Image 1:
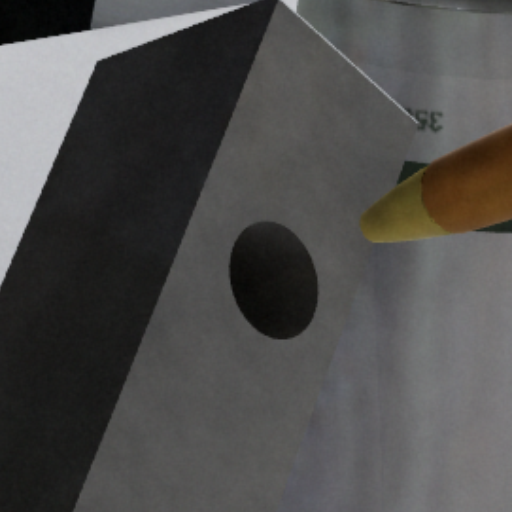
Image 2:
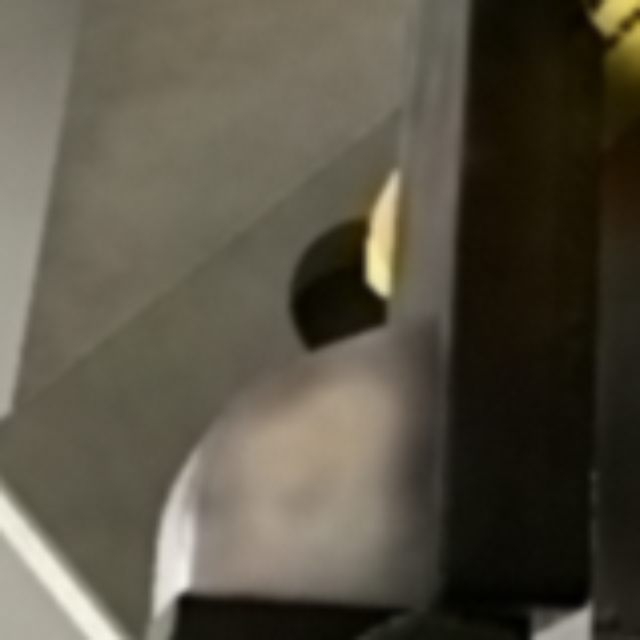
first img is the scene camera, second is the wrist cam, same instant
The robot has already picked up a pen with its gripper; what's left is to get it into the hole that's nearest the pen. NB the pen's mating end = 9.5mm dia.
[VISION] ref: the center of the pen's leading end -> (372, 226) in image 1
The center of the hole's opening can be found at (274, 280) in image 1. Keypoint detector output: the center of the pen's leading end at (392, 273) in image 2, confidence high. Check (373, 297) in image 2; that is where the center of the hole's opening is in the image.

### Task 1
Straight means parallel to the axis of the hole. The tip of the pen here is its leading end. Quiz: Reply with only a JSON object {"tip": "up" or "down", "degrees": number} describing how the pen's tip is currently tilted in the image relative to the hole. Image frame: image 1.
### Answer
{"tip": "down", "degrees": 3}
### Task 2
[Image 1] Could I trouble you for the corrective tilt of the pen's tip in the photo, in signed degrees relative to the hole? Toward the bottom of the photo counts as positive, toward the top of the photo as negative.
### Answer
-3°
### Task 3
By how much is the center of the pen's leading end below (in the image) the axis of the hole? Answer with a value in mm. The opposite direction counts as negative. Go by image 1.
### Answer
-3
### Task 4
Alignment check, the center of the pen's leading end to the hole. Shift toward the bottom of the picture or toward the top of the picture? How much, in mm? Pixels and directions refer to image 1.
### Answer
down, 3 mm
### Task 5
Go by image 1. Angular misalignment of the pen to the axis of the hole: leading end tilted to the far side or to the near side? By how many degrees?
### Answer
far side, 6°
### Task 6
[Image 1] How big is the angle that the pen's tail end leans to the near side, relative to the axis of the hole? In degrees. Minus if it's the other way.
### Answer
+6
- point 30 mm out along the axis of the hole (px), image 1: (443, 230)
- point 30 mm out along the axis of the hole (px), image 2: (404, 201)
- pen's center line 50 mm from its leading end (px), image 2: (543, 110)
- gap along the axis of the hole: 19 mm
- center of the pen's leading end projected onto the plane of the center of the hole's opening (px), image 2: (373, 328)
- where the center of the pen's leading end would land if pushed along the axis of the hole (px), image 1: (267, 257)
